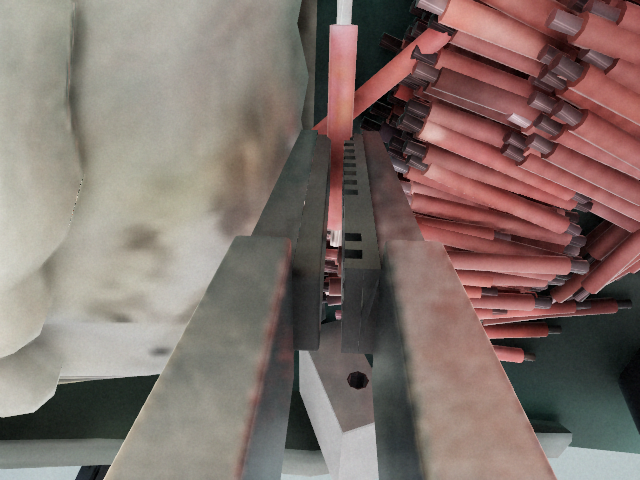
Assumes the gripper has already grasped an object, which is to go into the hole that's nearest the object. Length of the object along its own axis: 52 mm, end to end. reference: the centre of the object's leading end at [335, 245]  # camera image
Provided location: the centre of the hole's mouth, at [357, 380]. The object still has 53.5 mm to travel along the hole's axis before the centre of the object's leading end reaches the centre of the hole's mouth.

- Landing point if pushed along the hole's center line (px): [328, 383]

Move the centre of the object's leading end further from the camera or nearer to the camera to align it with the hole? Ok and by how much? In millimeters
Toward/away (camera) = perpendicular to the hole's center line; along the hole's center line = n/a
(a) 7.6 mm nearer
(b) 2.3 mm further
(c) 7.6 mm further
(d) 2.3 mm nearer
b

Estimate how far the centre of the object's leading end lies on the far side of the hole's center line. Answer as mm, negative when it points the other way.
-2.3
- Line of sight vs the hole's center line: 36°

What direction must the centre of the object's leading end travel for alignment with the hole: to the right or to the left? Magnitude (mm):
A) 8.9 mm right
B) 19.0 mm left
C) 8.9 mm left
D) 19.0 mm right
A

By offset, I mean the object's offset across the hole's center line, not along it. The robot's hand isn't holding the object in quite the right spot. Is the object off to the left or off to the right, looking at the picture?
It's off to the left.
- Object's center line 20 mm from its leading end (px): [338, 164]

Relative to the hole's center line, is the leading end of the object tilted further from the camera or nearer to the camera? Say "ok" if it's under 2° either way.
Nearer
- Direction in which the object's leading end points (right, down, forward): [-0.01, 0.87, 0.49]
